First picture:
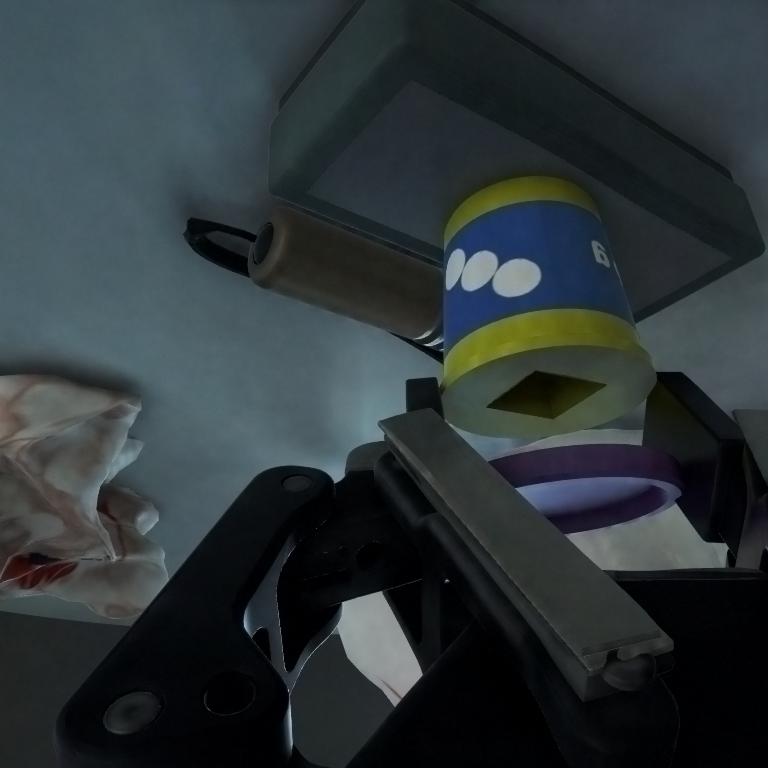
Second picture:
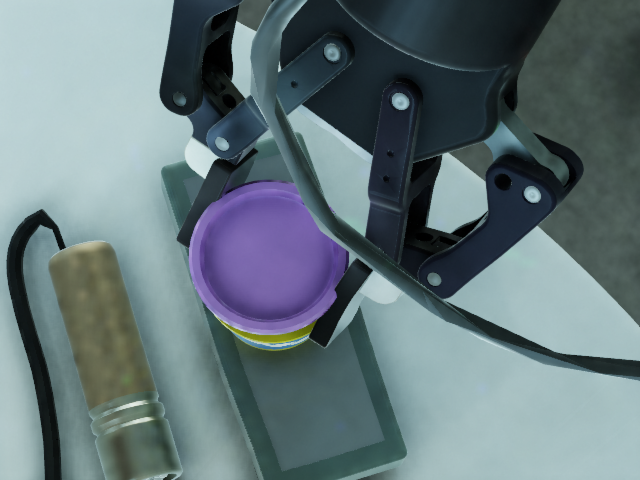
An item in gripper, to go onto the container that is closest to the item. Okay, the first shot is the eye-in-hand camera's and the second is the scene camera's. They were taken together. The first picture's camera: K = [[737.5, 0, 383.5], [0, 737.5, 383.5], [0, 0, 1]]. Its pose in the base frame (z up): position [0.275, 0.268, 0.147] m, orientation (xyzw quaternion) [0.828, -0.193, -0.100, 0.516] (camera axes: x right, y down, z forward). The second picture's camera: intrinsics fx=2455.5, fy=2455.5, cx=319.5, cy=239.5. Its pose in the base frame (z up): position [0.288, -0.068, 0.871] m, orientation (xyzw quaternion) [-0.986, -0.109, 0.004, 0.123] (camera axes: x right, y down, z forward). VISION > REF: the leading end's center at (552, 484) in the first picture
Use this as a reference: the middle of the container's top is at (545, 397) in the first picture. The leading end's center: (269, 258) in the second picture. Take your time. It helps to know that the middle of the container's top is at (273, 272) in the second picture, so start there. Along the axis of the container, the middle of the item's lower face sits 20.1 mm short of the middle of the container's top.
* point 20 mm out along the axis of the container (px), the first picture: (557, 482)
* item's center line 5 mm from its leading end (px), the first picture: (556, 507)
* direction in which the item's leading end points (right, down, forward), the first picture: [-0.07, -0.91, 0.41]
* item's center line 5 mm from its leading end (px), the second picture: (269, 255)
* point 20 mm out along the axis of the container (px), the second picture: (273, 258)
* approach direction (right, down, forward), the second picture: [-0.02, 0.24, 0.97]
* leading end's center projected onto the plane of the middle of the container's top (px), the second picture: (269, 272)
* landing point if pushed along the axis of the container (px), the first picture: (540, 399)
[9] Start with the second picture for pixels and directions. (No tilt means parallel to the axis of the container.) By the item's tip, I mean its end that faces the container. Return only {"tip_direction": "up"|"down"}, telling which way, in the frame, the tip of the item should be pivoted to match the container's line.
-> {"tip_direction": "down"}
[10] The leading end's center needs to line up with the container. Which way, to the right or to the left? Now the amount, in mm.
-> right, 1.3 mm
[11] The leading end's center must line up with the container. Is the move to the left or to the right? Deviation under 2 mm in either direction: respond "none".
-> none
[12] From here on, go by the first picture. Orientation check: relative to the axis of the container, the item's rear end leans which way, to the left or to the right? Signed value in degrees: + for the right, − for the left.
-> 1.2
